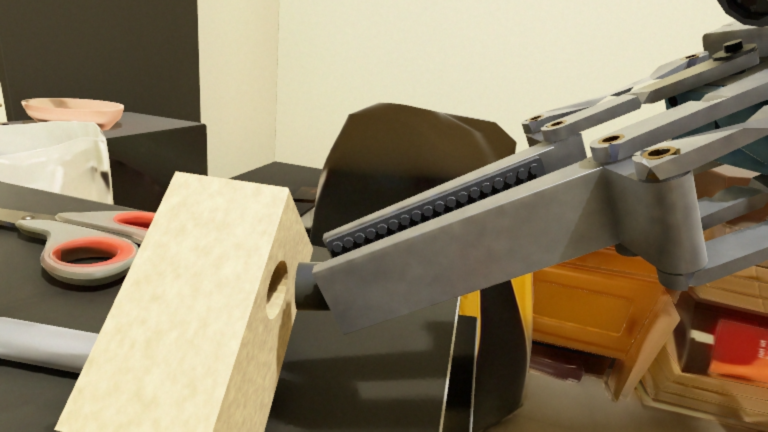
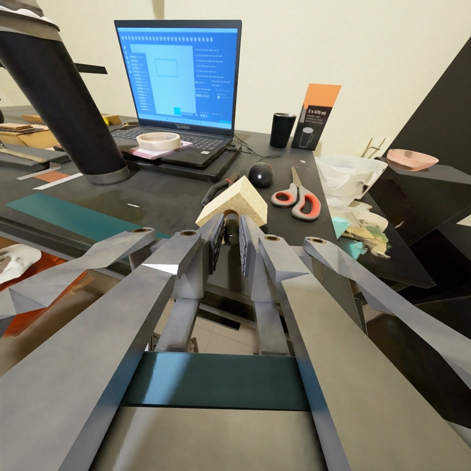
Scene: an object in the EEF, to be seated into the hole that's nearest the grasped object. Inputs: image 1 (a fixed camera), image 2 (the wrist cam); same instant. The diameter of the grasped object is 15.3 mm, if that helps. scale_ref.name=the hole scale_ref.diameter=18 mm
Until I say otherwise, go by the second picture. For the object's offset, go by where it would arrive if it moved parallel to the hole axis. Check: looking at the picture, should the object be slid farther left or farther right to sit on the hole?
Farther left
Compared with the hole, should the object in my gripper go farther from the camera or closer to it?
It should go farther from the camera.
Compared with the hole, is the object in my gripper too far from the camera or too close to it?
It's too close to the camera.
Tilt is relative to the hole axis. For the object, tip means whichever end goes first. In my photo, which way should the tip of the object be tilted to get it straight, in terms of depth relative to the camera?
Toward the camera
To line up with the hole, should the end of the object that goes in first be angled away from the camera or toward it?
toward
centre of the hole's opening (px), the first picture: (277, 289)
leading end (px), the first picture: (299, 286)
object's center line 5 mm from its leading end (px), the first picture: (315, 286)
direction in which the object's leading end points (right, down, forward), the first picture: [-1.00, -0.02, -0.03]
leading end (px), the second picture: (232, 219)
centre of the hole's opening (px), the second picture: (230, 216)
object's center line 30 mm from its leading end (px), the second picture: (231, 239)
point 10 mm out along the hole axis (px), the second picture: (228, 222)
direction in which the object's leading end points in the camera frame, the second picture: [0.03, -0.67, 0.74]
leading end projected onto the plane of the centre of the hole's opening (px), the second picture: (233, 216)
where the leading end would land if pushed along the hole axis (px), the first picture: (281, 283)
